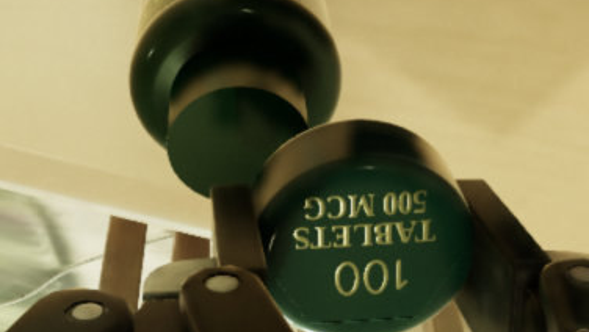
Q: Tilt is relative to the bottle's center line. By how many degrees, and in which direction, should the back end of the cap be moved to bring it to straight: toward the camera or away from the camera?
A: 5°, away from the camera
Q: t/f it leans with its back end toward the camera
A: true
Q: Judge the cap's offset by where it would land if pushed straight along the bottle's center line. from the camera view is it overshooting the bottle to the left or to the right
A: to the right
